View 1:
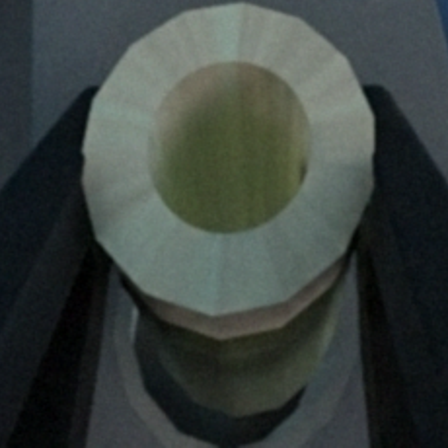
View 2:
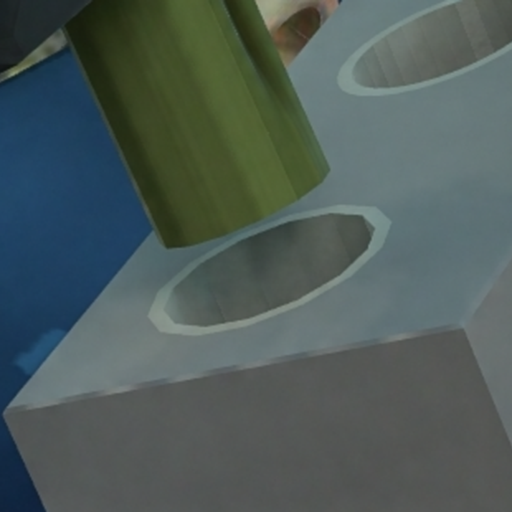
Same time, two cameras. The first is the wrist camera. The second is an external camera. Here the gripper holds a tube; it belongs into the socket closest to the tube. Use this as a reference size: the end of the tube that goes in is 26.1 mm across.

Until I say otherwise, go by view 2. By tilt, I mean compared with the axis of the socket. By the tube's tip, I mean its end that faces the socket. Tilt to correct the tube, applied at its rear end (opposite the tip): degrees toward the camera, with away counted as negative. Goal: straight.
8°
